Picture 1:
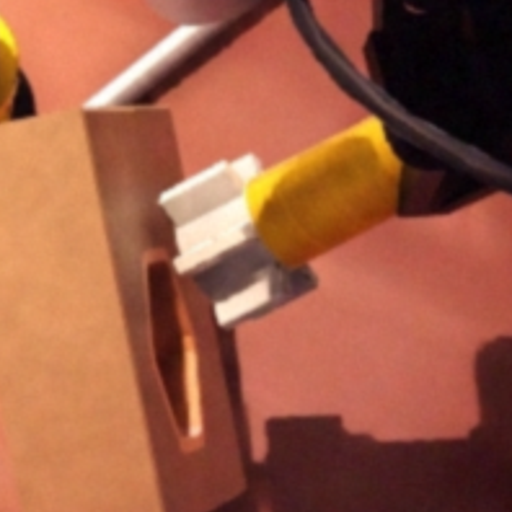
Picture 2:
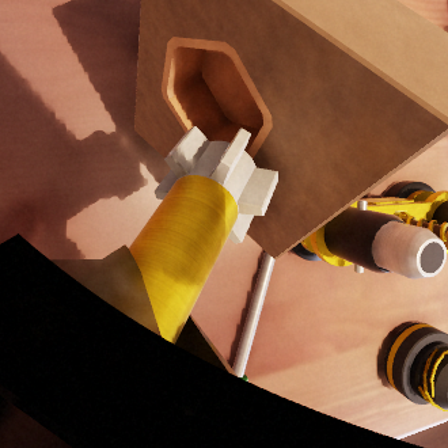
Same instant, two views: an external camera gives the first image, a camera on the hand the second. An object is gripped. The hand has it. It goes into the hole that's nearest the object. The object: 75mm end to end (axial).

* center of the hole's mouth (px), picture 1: x=174, y=349
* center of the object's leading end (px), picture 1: x=202, y=260
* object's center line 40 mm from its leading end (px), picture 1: x=365, y=175
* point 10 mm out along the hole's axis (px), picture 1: x=221, y=340
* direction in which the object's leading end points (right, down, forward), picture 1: [-0.79, 0.44, 0.42]
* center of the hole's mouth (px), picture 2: x=209, y=105
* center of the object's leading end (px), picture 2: x=225, y=167
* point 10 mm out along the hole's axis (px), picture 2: x=188, y=121
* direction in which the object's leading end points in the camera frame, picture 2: [0.42, -0.62, 0.66]
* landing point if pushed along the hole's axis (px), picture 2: x=240, y=155
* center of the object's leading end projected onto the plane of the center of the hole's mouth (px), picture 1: x=167, y=267

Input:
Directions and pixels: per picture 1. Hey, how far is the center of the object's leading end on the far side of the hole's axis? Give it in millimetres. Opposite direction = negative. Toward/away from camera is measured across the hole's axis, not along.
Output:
8.8

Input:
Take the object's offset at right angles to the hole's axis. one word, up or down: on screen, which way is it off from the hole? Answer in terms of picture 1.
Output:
up

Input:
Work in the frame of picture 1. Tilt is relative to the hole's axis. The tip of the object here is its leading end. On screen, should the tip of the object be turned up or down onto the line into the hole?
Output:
up

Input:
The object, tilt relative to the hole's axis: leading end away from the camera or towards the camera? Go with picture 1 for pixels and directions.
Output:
away

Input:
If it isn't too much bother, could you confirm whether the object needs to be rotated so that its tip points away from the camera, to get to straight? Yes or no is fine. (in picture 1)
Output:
No
